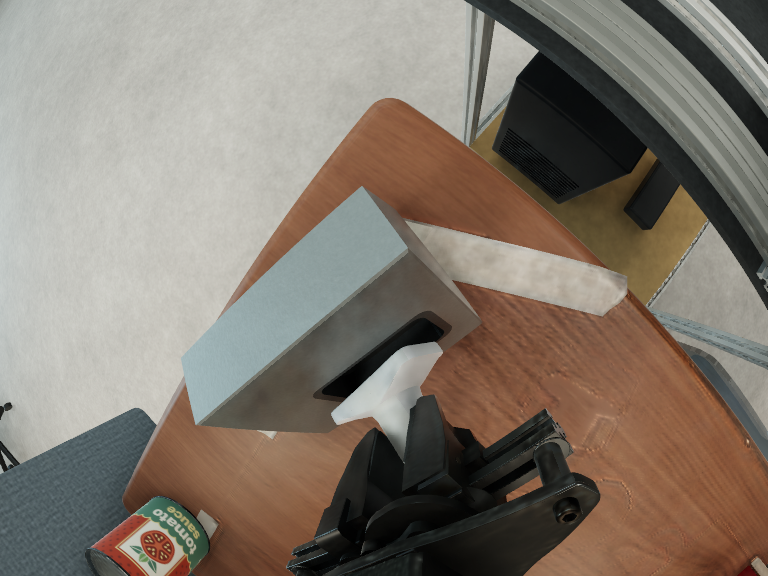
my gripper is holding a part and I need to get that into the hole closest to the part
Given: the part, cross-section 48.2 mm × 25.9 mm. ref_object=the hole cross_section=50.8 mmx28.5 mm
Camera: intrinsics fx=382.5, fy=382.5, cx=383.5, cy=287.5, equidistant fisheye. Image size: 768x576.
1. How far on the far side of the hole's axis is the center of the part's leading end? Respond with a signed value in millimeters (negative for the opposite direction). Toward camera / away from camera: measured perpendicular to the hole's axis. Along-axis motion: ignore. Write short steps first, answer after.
Leading end at (381, 379), hole at (384, 362)
Gap along the axis ≈ 5.6 mm
Pushed straight in, it lands at (375, 368)
Its miss has a component of 0.5 px away from the camera
Scale that way ≈ 0.96 px/mm
Offset = 0.5 / 0.96 = 0.5 mm
Answer: 0.5
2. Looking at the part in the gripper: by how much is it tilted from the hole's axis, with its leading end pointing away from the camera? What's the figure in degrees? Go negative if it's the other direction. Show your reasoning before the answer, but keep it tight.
If it were straight, the part would be seen about 69° from end-on
It's seen about 75° from end-on
Its rear end leans 75 - 69 = 6° away from the camera, so its leading end points toward the camera
Answer: -6
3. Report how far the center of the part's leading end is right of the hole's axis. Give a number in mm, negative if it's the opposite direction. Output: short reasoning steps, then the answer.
Leading end at (381, 379), hole at (384, 362)
Gap along the axis ≈ 5.6 mm
Pushed straight in, it lands at (375, 368)
Its miss has a component of 10.1 px left
Scale that way ≈ 2.52 px/mm
Offset = 10.1 / 2.52 = 4.0 mm
Answer: -4.0
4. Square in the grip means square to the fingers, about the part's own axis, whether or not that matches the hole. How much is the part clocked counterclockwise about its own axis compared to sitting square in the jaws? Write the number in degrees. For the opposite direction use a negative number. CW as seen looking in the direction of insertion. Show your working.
Across its leading end, its midline runs from (348, 409) to (421, 342)
Square in the fingers, that would run from (340, 411) to (428, 342)
So it's rolled about 12° counterclockwise
Answer: 12
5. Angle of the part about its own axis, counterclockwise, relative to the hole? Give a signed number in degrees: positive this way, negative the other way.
17
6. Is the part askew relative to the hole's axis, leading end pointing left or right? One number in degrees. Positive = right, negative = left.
-3
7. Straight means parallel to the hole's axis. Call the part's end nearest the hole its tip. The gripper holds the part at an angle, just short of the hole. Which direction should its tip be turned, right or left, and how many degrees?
Right, 3 degrees
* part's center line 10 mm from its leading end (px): (395, 400)
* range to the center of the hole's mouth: 15.2 cm
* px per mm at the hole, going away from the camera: 1.0
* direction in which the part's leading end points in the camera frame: [-0.51, -0.74, 0.44]
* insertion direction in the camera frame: [-0.45, -0.72, 0.53]
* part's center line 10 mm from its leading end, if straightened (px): (393, 401)
